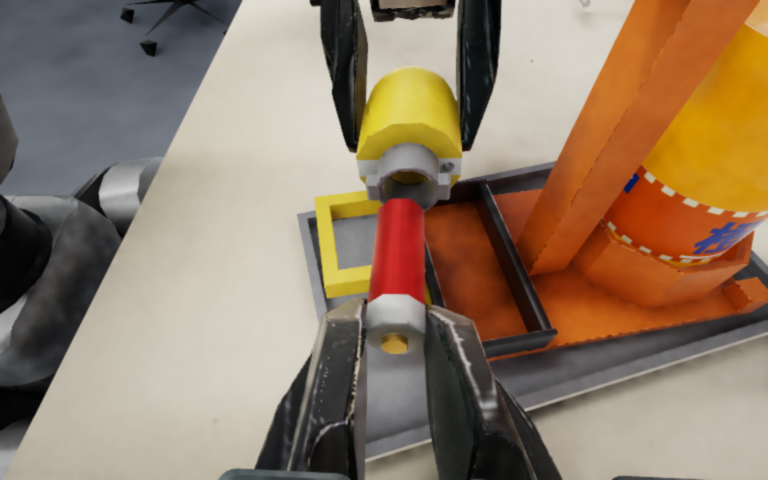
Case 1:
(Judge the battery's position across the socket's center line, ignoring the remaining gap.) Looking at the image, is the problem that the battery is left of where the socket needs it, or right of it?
It's left of it.
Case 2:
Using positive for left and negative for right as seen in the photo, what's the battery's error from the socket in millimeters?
+1.8 mm
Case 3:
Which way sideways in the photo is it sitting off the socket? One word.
left
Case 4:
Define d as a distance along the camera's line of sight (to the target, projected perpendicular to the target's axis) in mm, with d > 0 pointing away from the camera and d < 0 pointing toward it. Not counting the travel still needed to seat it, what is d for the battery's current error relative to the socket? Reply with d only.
5.0
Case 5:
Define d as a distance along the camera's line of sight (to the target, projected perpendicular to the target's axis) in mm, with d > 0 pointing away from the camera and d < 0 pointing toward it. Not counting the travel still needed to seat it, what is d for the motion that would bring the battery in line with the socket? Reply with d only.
-5.0
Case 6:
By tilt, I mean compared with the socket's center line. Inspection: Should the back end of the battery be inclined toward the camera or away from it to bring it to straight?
The back end should be inclined 5° away from the camera.
